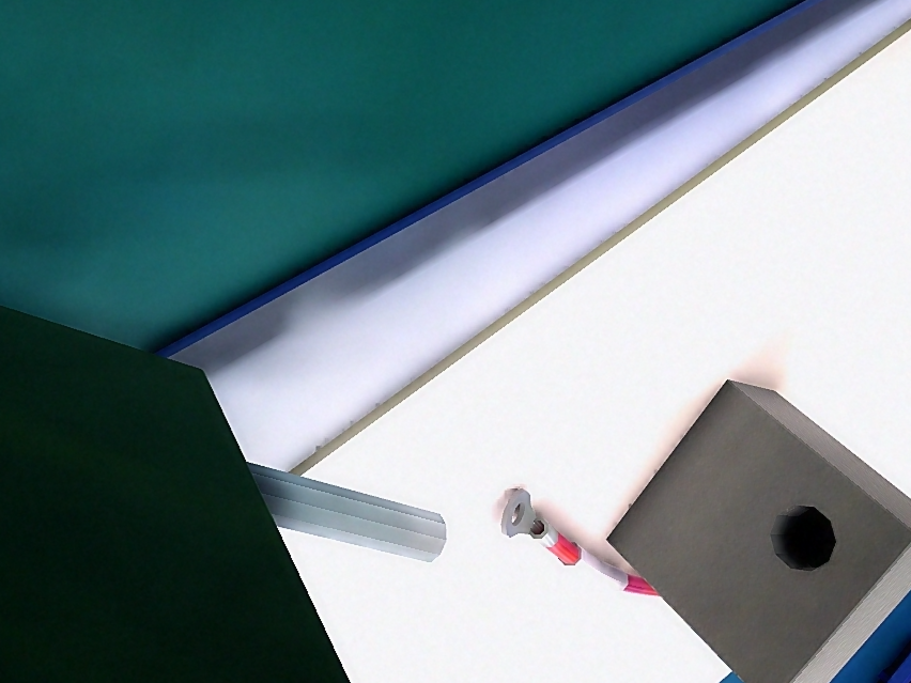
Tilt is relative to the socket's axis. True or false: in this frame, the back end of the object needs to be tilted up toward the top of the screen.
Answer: False

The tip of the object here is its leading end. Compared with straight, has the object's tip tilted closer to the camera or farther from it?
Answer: Closer to the camera.
